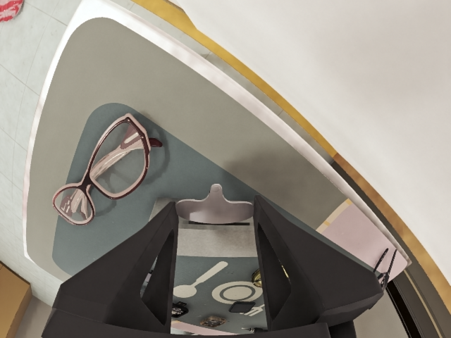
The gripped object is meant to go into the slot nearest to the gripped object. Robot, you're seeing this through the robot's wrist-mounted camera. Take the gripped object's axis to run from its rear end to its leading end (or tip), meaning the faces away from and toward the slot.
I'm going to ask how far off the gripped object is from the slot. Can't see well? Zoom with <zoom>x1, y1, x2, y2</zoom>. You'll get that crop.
<zoom>130, 160, 270, 300</zoom>
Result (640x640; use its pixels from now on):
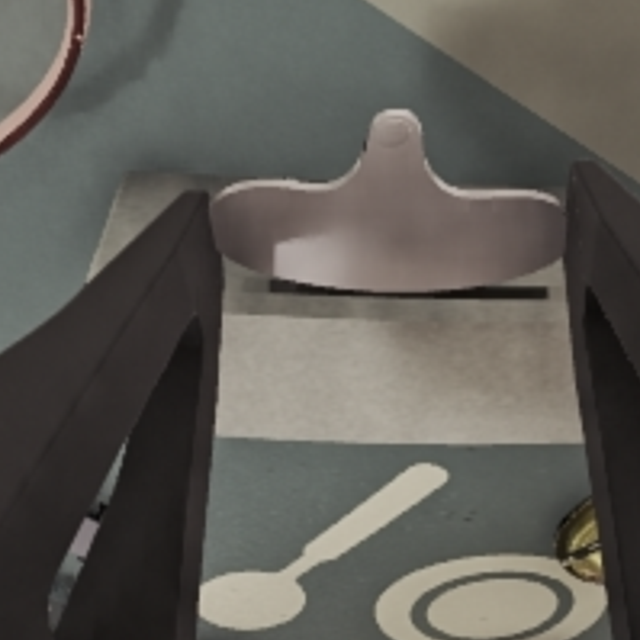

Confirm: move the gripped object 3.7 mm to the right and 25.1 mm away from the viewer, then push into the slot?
Not yet. Swing the gripped object's rear end 3 deg away from the viewer, pivoting on its leading end. Then make that move, and push it straight in.

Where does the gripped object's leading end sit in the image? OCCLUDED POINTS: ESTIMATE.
[383, 288]

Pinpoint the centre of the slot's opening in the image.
[409, 291]

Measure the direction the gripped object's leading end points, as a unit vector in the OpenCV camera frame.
[-0.09, 0.84, 0.53]

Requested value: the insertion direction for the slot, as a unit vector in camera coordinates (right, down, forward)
[-0.07, 0.87, 0.48]
